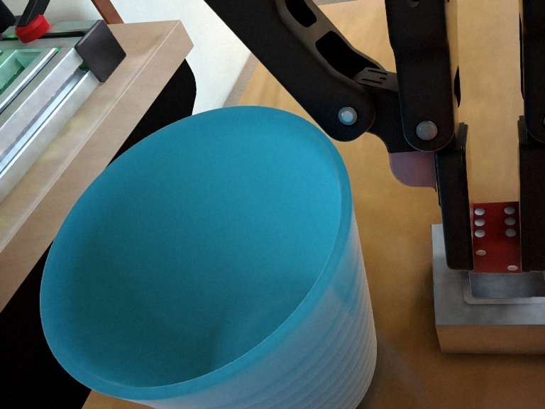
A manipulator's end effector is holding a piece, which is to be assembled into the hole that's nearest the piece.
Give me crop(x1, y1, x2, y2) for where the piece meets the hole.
crop(375, 170, 545, 340)
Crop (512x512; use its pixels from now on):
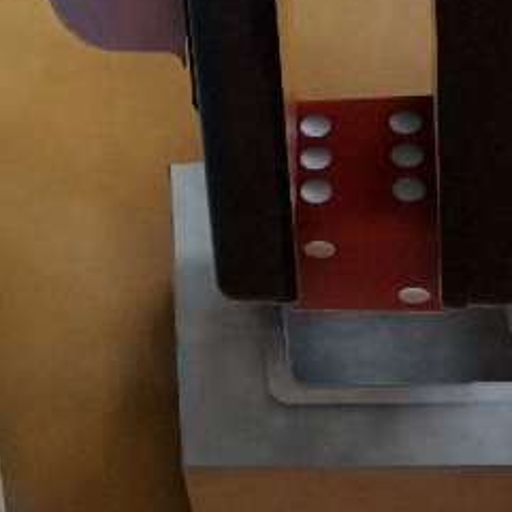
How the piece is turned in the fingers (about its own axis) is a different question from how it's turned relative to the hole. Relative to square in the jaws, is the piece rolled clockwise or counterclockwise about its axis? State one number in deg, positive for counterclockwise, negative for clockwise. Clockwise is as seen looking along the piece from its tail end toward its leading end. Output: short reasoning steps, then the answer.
Across its leading end, its midline runs from [285, 250] to [455, 250]
Square in the fingers, that would run from [285, 249] to [455, 251]
So it's rolled about 1° counterclockwise
Answer: 1
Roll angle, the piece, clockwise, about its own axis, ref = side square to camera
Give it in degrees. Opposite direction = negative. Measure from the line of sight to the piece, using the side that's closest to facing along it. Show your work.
Across its leading end, its midline runs from [285, 250] to [455, 250]
Square to the camera, that would run from [285, 253] to [455, 247]
So it's rolled about 2° clockwise
Answer: 2
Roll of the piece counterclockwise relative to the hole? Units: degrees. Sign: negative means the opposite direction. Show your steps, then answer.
Across its leading end, its midline runs from [285, 250] to [455, 250]
Matched to the hole, that would run from [286, 256] to [454, 244]
So it's rolled about 5° clockwise
Answer: -5
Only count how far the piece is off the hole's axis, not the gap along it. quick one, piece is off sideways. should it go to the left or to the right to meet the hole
to the right
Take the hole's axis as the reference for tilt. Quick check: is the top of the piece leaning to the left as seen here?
Yes.
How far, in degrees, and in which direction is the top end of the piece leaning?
2° to the left
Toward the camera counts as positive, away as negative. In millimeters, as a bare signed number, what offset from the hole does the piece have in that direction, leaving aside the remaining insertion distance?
-2.0
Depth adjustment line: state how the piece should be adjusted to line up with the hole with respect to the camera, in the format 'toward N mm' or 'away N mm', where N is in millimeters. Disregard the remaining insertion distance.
toward 2.0 mm
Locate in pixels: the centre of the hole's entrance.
[394, 286]
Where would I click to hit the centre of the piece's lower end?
[368, 250]
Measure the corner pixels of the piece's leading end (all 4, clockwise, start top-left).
[286, 189], [450, 186], [460, 318], [285, 315]
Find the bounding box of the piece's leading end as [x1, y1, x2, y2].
[285, 186, 460, 318]
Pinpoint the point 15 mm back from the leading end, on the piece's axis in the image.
[361, 159]
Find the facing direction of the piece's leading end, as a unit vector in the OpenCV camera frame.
[0.36, 0.63, 0.69]
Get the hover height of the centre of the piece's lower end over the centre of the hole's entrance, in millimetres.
3.5 mm
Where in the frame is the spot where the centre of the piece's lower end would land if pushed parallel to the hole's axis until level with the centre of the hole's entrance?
[368, 268]
